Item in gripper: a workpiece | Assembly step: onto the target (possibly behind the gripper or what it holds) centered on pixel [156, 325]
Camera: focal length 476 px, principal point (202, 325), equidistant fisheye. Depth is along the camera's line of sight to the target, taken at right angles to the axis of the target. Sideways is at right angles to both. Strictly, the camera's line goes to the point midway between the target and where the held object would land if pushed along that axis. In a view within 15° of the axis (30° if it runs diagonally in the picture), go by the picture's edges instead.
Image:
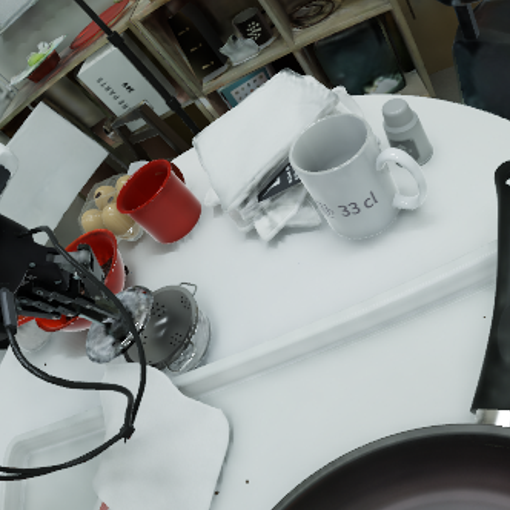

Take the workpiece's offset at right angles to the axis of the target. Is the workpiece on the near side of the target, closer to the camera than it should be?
No
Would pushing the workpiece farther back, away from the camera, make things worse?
Yes
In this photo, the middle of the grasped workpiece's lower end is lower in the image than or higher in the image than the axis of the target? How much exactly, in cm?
2.18 cm lower
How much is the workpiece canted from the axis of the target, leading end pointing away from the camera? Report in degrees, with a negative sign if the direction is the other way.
-6
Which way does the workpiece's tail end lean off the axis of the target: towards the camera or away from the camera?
away
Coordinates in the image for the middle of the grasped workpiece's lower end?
(118, 323)
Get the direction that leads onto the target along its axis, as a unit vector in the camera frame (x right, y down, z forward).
[0.56, 0.46, 0.69]
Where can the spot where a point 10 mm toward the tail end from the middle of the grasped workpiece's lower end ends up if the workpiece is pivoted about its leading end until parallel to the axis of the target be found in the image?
(111, 319)
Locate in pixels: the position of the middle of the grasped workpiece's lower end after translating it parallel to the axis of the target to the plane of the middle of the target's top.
(134, 335)
